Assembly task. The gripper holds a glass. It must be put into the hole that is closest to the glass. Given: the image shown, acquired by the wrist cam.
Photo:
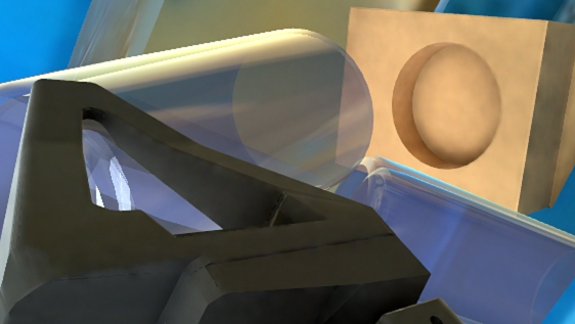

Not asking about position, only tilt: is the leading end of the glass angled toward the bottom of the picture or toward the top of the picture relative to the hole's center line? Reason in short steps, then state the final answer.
Leading end at (298, 111)
50 mm back along its center line: (229, 138)
If it were straight, that would be at (197, 117)
The difference has a component of 22.3 px toward the bottom of the picture
At about 2.82 px/mm, that's 22.3 / 2.82 = 7.9 mm
Its rear end leans asin(7.9 / 50) = 9° that way, so its leading end points toward the top of the picture
=> up

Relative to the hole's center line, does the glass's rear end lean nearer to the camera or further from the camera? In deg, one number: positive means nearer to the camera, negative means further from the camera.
16

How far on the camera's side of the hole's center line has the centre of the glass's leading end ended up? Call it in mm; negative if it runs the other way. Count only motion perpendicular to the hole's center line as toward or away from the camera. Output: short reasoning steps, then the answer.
Leading end at (298, 111), hole at (442, 106)
Gap along the axis ≈ 130.0 mm
Pushed straight in, it lands at (462, 101)
Its miss has a component of 19.9 px nearer to the camera
Scale that way ≈ 1.5 px/mm
Offset = 19.9 / 1.5 = 13.3 mm
=> 13.3

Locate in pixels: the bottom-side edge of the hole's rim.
(445, 169)

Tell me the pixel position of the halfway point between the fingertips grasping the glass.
(33, 181)

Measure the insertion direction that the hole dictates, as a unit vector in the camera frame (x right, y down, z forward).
[0.69, -0.08, 0.72]

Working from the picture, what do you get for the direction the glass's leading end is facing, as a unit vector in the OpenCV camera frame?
[0.45, -0.24, 0.86]
